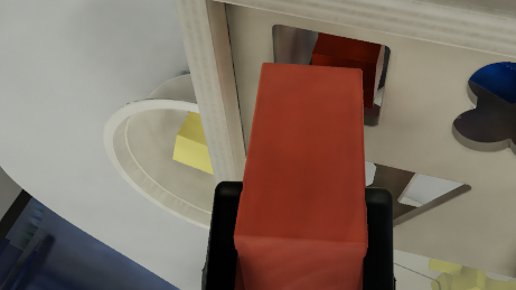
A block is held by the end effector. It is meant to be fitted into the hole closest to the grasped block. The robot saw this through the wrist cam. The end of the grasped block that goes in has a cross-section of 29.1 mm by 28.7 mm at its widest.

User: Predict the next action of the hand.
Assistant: Tilt the block's back end 11° to the left and 8° away from the viewer, pivoting on its leading end. Move the block 2.8 mm to the right and 3.2 mm toward the viewer. Then push it straight in.

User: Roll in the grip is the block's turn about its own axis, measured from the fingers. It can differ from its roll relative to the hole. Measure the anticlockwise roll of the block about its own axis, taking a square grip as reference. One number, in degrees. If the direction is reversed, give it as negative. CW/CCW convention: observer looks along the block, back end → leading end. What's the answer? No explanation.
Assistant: -1

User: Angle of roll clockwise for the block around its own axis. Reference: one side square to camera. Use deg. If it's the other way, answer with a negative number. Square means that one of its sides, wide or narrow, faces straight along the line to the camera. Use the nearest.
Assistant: -1
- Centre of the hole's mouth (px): (328, 79)
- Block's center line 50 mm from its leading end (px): (301, 239)
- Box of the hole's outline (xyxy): [271, 22, 391, 127]
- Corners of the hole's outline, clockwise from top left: (271, 22), (391, 46), (376, 127), (276, 106)
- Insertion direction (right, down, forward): [0.24, -0.79, 0.56]
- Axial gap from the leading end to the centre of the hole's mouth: 8.4 mm
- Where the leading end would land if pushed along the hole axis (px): (317, 83)
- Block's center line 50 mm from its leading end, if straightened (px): (260, 243)
